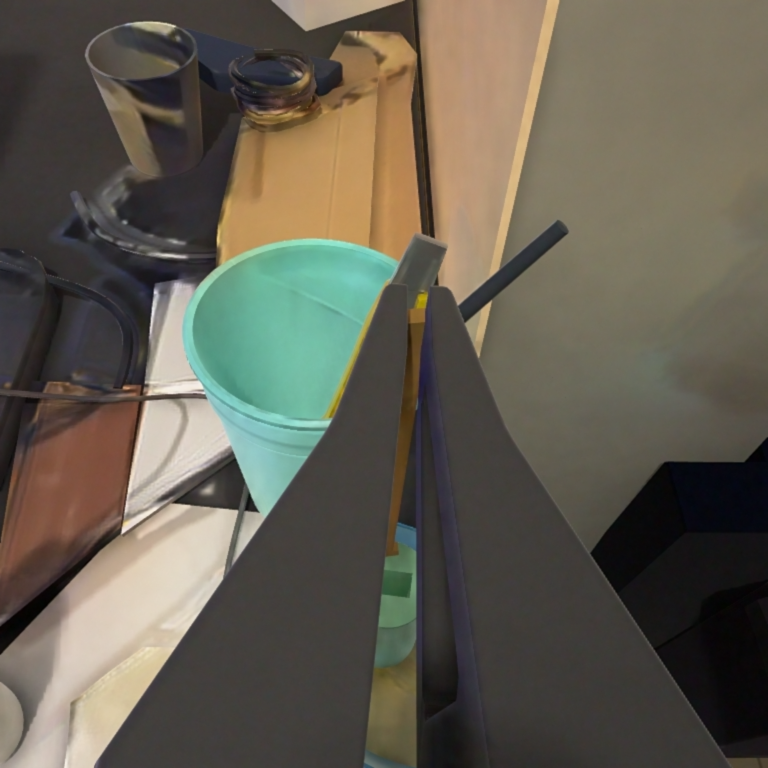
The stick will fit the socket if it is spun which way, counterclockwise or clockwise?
clockwise
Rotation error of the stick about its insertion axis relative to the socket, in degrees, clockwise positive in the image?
-15
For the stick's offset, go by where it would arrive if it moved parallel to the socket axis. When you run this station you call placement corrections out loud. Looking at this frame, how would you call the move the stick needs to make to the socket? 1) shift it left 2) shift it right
2
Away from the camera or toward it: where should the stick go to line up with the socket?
Toward it
